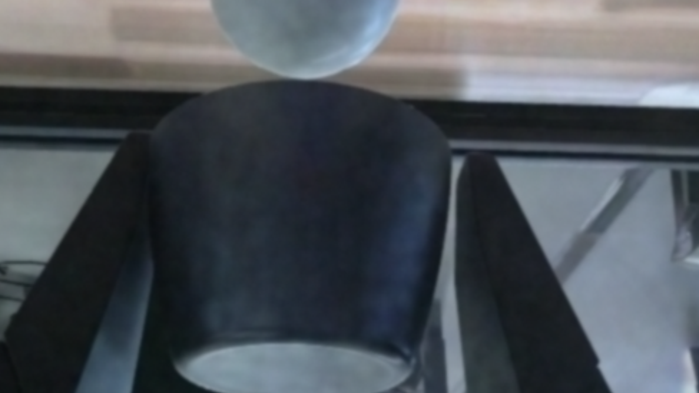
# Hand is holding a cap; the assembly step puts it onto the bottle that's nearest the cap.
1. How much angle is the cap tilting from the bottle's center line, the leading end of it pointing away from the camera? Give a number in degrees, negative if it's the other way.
0
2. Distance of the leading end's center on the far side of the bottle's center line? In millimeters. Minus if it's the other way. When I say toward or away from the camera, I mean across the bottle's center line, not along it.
-1.6
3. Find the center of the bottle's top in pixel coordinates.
(303, 59)
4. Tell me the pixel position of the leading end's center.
(300, 164)
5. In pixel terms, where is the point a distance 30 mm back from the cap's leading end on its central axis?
(292, 365)
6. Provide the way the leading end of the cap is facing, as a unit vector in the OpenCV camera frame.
[0.02, -0.85, 0.52]
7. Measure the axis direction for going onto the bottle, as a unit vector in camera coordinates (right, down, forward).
[0.01, -0.85, 0.53]
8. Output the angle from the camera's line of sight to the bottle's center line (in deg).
54°
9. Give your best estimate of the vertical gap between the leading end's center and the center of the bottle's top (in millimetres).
20.6 mm
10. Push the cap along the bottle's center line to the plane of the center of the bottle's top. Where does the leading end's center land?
(304, 53)
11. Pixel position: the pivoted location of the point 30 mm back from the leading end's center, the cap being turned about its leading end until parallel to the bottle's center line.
(293, 365)
